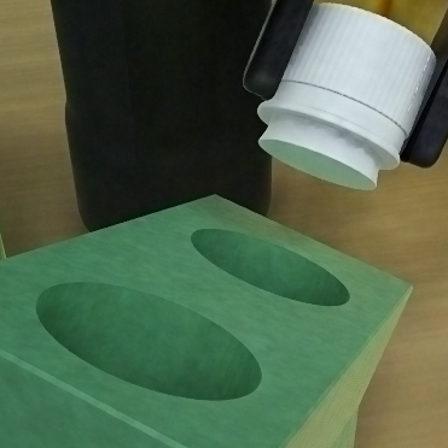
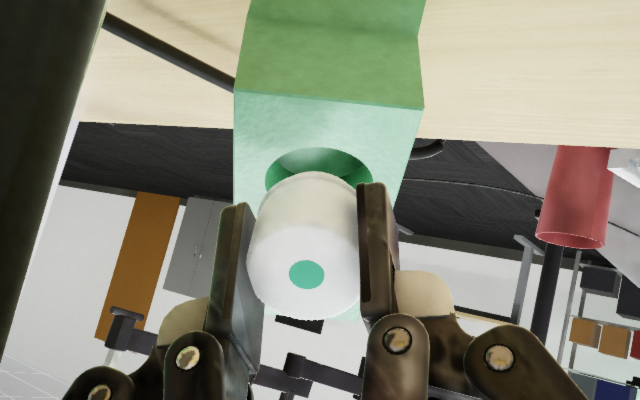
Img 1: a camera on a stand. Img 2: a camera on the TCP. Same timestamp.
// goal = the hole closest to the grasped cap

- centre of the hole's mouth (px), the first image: (270, 265)
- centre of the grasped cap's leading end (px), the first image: (316, 165)
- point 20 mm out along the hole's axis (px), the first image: (308, 172)
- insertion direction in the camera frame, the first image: [-0.35, 0.88, 0.31]
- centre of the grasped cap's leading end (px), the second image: (315, 211)
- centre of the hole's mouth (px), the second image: (318, 185)
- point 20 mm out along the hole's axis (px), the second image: (316, 237)
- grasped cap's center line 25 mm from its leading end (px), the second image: (307, 265)
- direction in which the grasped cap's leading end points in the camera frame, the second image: [0.07, -0.51, 0.86]
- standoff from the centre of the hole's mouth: 19.9 mm
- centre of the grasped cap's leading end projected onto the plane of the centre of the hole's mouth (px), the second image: (318, 159)
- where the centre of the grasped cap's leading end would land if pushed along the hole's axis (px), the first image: (280, 253)
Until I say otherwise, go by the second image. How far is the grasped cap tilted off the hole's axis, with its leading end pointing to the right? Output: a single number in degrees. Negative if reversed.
2.7
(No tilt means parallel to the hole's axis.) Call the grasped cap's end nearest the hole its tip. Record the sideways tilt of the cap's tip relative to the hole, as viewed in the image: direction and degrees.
Right, 2.7°
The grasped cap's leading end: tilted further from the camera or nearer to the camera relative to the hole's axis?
further
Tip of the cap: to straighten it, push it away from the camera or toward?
Toward
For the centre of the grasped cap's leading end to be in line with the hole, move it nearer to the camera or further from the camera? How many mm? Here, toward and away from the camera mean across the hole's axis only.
further, 11.7 mm
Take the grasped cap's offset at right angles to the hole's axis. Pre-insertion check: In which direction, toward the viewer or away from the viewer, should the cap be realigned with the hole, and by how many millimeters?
Away from the viewer, 11.7 mm
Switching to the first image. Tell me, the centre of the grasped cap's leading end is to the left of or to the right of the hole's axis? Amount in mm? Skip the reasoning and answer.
right, 0.9 mm
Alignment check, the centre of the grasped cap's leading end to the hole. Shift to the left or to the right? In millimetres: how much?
left, 0.9 mm
